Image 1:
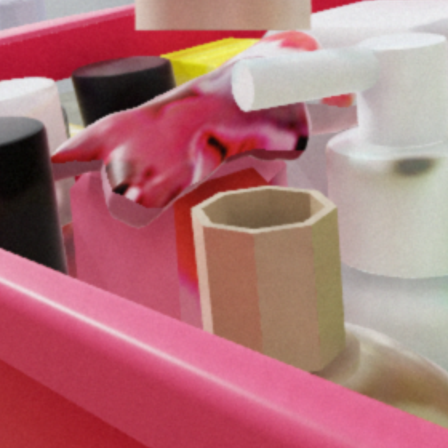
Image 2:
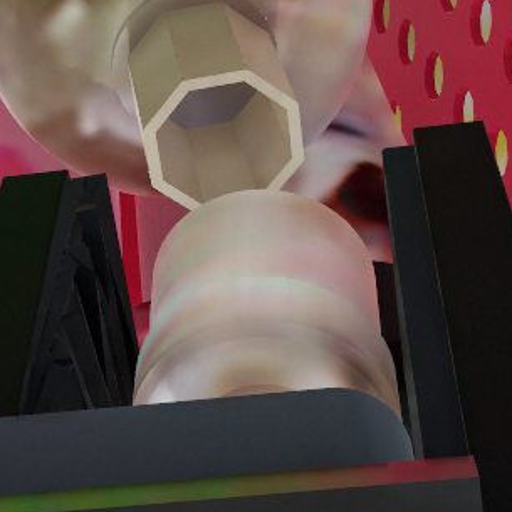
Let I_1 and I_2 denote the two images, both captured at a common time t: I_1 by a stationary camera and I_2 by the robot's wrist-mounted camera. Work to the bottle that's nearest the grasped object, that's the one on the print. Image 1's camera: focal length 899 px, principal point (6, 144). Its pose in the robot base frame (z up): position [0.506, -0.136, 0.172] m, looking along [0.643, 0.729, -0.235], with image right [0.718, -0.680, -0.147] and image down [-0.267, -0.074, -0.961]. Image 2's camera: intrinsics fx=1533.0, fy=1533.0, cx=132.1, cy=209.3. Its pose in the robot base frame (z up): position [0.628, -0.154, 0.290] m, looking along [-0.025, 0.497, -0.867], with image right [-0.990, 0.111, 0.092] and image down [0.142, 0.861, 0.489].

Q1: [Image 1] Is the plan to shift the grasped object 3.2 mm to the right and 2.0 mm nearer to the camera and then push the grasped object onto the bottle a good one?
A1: No. Tilt the grasped object's back end 7 degrees to the left and 9 degrees nearer to the camera, pivoting on its leading end. Then make that move, and slide it straight on.
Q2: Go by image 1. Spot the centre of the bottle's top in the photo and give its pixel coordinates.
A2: (260, 207)
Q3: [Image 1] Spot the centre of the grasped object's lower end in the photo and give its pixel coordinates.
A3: (221, 30)
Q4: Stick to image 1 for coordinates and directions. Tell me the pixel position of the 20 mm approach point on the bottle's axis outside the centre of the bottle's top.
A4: (249, 69)
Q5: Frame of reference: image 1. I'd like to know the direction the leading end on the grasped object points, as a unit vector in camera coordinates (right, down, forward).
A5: [0.00, 0.99, 0.12]
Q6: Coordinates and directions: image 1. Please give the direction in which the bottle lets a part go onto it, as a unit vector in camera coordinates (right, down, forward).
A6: [0.15, 0.96, 0.23]
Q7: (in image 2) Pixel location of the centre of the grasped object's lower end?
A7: (263, 286)
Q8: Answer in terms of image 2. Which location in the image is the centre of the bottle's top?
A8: (224, 146)
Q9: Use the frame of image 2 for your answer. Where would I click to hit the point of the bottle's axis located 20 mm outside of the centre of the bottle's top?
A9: (251, 230)
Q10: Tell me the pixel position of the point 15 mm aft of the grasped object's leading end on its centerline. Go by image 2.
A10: (260, 369)
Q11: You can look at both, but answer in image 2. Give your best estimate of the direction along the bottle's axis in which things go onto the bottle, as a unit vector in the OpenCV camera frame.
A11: [-0.09, -0.49, 0.87]
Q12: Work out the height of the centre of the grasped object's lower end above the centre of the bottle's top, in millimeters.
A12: 25.6 mm
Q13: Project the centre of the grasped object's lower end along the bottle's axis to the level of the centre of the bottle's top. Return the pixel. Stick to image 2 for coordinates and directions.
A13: (228, 173)
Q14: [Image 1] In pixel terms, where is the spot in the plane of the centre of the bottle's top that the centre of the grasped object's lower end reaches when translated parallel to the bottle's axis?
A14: (237, 204)
